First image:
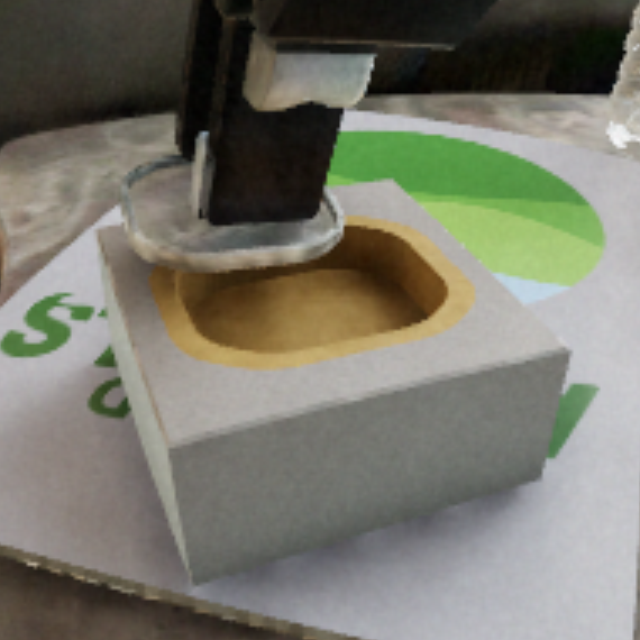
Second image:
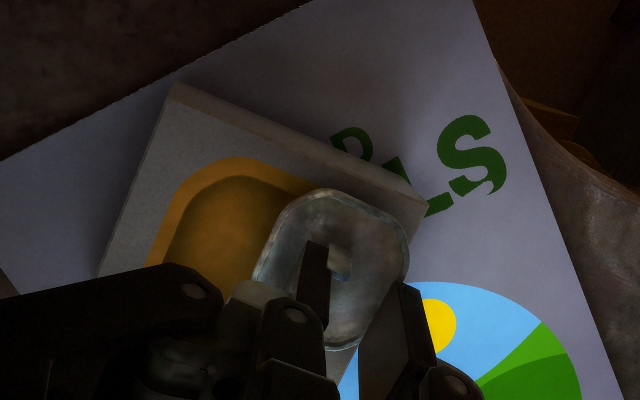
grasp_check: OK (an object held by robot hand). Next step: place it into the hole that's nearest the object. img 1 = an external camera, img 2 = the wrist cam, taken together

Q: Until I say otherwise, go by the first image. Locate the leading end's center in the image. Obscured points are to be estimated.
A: [229, 213]

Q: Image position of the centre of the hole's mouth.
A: [309, 280]

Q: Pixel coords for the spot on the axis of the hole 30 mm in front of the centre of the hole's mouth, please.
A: [315, 116]

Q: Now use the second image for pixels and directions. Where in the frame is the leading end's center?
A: [329, 269]

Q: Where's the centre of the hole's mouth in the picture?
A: [245, 267]

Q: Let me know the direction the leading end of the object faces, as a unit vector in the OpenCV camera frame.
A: [0.06, -0.31, 0.95]

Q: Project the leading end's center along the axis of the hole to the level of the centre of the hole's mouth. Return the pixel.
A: [325, 259]

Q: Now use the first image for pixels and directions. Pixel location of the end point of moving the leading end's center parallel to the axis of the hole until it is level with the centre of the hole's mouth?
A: [230, 244]

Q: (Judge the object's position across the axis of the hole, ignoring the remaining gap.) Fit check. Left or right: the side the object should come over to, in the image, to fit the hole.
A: Right

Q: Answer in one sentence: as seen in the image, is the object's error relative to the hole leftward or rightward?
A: Its error is leftward.

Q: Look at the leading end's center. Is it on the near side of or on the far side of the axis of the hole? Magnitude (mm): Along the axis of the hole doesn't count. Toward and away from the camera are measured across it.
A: far side, 15 mm

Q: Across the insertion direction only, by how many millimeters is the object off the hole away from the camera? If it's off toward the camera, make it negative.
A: +15 mm

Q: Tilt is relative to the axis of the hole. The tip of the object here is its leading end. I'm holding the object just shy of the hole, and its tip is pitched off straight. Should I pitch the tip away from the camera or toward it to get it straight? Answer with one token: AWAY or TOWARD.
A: TOWARD
